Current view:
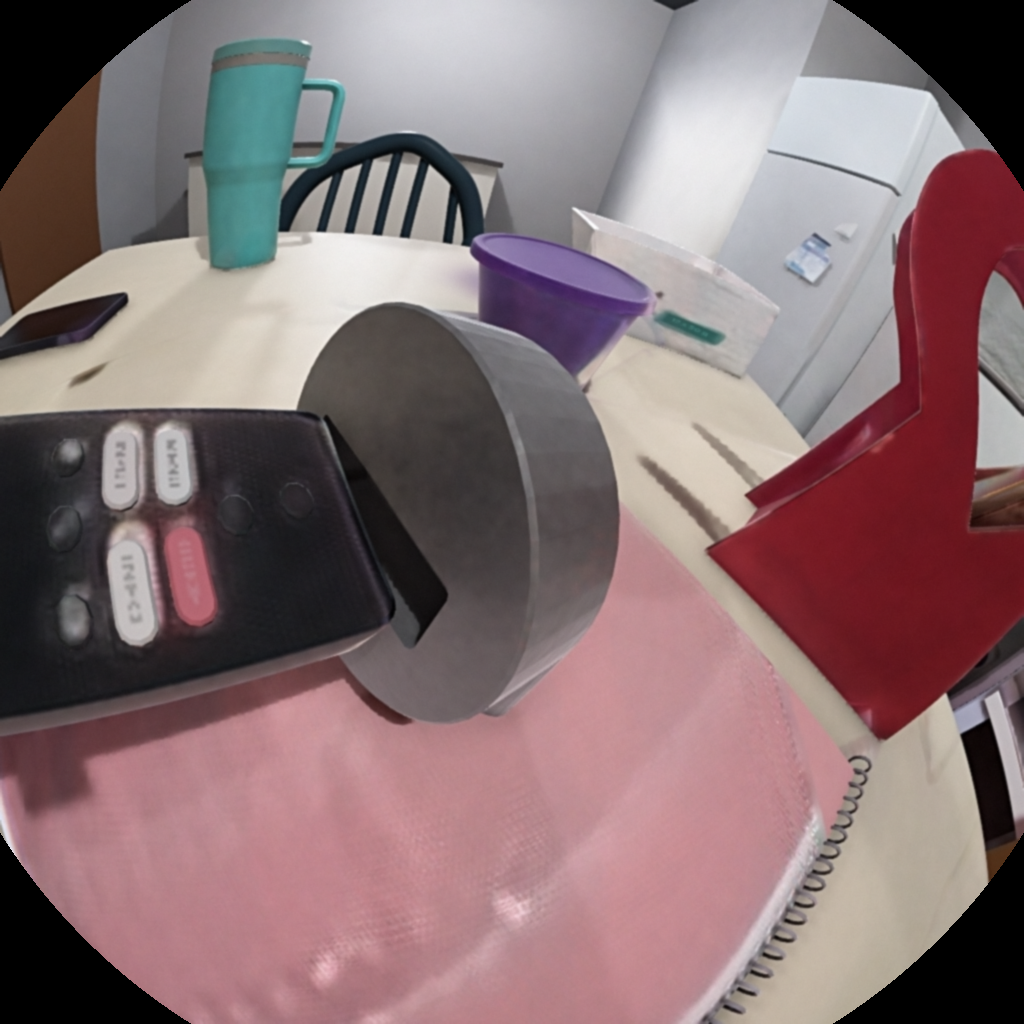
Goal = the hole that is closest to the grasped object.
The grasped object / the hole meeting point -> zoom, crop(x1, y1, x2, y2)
crop(0, 170, 610, 780)
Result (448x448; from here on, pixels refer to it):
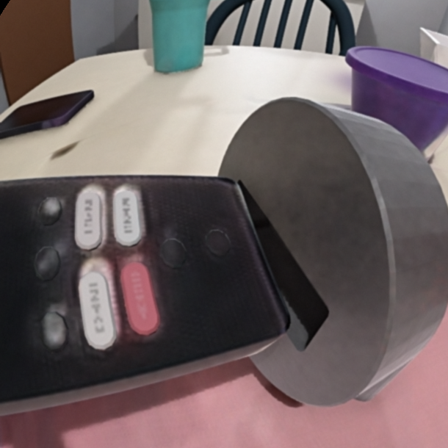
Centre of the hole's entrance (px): (264, 259)
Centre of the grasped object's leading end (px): (252, 259)
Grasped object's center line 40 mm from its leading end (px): (87, 279)
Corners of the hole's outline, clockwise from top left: (239, 174), (332, 309), (302, 357), (225, 227)
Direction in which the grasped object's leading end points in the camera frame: [0.63, -0.09, 0.77]
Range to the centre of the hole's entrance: 7.9 cm
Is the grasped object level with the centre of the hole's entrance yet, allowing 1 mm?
No
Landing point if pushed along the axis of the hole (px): (264, 257)
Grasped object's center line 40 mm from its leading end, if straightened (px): (88, 287)
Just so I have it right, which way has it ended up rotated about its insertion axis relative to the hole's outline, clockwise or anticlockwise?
Clockwise
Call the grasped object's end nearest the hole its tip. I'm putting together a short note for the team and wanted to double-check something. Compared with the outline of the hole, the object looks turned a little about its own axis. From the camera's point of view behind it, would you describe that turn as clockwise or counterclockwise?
Clockwise
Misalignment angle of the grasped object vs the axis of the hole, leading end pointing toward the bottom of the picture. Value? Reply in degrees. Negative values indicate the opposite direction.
2
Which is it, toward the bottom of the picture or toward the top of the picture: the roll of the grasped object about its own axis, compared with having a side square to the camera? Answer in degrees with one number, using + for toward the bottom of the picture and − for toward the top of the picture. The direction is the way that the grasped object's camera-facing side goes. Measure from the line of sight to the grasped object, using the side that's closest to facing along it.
-29
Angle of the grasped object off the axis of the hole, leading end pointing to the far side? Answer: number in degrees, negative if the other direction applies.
1
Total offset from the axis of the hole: 0.6 mm
